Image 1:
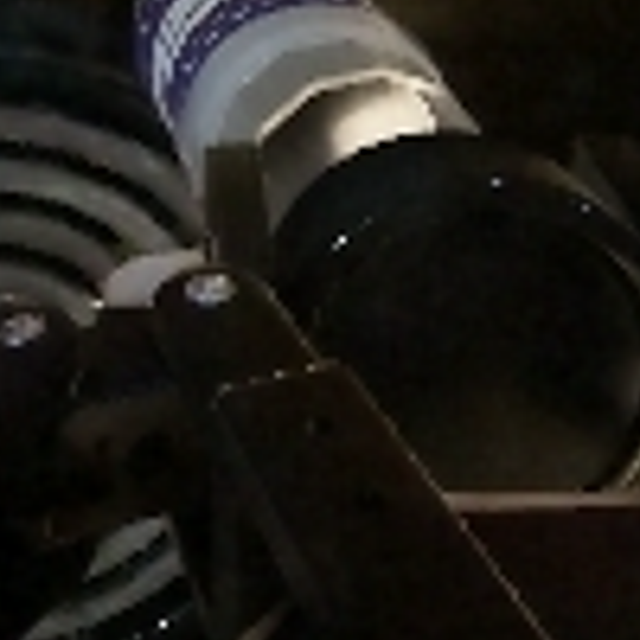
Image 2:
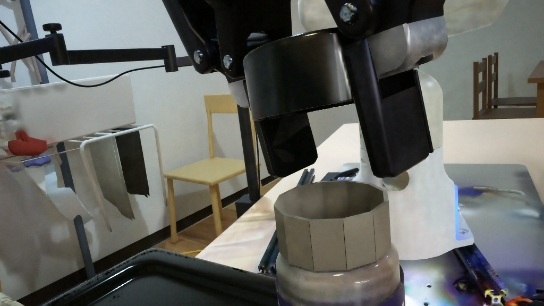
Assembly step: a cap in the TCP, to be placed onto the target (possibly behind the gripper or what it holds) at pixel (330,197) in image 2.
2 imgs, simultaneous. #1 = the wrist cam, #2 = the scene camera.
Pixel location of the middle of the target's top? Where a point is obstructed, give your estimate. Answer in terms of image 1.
(365, 198)
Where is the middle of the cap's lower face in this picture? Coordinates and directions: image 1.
(438, 303)
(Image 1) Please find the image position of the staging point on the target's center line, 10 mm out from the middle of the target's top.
(385, 224)
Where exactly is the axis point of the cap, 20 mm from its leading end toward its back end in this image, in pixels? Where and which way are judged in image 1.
(475, 376)
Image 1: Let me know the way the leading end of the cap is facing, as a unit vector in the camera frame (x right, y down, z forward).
[-0.04, -0.21, 0.98]
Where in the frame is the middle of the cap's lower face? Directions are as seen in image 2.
(319, 111)
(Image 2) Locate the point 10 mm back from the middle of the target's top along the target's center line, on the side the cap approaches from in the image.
(328, 170)
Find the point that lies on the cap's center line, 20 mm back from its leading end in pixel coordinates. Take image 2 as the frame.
(311, 49)
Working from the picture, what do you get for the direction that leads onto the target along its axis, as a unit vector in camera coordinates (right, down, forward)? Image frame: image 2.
[0.12, 0.97, 0.23]
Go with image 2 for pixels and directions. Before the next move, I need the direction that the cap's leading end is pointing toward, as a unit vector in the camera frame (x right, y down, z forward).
[0.15, 0.99, 0.08]
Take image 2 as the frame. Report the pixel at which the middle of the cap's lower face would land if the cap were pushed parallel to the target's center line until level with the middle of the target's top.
(327, 199)
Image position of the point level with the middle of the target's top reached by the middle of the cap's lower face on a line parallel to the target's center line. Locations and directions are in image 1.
(367, 210)
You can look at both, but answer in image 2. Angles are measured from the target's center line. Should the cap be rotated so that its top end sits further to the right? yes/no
yes
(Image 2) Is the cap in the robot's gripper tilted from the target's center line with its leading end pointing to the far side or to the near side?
near side
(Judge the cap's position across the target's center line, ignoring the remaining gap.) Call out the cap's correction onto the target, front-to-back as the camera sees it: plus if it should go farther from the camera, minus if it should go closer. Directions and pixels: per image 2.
+1.6 mm
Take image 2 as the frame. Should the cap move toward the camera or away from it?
away
